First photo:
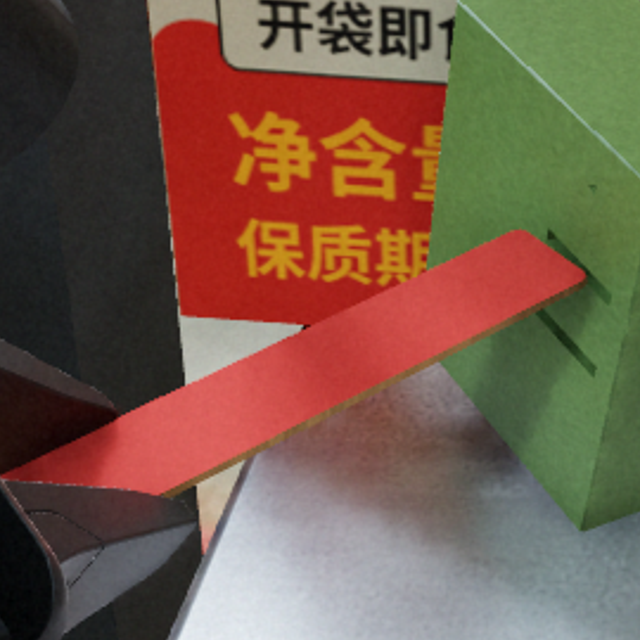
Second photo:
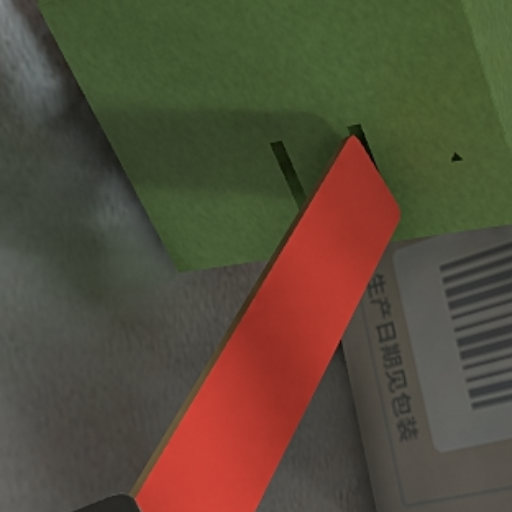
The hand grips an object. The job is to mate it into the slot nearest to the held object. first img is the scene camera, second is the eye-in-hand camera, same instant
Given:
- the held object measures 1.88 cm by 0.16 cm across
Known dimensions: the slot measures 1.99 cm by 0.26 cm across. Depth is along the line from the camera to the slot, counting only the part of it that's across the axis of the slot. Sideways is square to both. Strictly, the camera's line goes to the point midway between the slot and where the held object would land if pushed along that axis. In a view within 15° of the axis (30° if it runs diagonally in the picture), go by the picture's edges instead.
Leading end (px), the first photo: [555, 255]
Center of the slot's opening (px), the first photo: [578, 267]
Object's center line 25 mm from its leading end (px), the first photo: [435, 313]
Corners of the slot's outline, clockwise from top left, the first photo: [548, 228], [611, 294], [609, 307], [546, 240]
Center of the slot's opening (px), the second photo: [372, 173]
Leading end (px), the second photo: [375, 173]
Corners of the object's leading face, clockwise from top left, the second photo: [346, 133], [353, 131], [402, 212], [395, 213]
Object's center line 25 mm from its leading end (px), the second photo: [322, 271]
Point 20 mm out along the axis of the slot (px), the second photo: [338, 234]
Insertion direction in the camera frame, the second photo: [0.33, -0.57, 0.75]
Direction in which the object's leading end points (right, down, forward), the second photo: [0.39, -0.68, 0.63]
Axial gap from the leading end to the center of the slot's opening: 4.1 mm
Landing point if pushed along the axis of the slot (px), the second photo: [381, 162]
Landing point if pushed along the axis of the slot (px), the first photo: [574, 249]
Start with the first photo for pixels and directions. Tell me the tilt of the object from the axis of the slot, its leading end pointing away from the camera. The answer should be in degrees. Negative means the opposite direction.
0
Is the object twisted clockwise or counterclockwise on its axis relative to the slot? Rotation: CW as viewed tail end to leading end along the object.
Counterclockwise
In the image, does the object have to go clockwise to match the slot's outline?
Yes.
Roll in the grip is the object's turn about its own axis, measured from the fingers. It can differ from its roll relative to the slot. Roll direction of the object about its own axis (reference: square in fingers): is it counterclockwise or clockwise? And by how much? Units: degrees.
19° counterclockwise
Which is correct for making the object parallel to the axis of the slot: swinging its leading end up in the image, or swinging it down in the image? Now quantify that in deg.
10° down
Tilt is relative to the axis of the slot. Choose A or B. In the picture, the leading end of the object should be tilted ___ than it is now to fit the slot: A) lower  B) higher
A
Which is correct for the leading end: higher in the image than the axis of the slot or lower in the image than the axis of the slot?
Higher
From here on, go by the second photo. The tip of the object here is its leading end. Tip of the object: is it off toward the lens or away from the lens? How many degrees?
Toward the lens, 10°
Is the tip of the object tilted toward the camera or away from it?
toward
